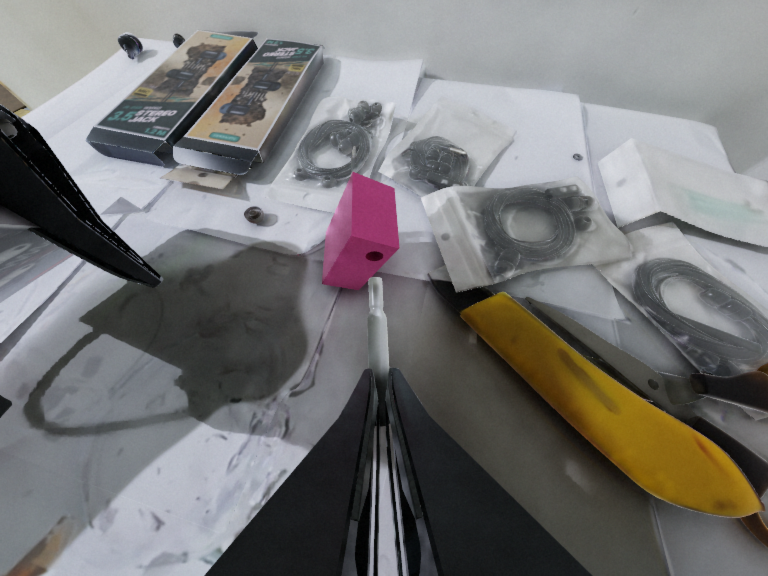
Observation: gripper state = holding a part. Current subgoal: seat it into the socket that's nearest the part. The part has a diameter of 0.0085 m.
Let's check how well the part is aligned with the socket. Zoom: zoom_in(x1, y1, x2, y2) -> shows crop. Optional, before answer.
zoom_in(290, 200, 450, 360)
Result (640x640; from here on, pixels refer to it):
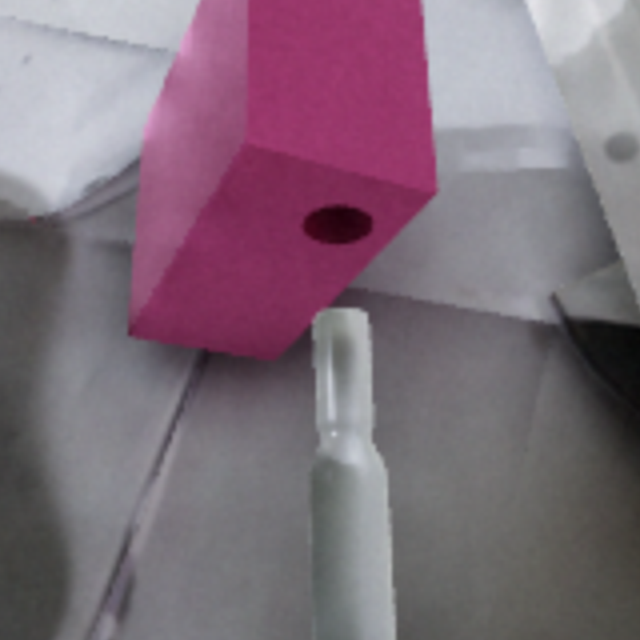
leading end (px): (340, 313)
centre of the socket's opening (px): (338, 225)
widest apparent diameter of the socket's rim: 72 px
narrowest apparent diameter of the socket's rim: 39 px
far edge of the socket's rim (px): (338, 244)
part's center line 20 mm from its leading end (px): (348, 489)
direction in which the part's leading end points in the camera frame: [-0.05, -0.97, 0.25]
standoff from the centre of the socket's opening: 17.8 mm
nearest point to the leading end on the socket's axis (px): (341, 348)
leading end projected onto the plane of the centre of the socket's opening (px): (337, 183)
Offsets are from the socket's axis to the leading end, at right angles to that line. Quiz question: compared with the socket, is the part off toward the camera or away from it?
Toward it
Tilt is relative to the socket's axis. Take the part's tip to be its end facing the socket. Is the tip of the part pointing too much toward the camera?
Yes
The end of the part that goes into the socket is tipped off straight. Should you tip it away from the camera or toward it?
away
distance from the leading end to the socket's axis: 9.4 mm
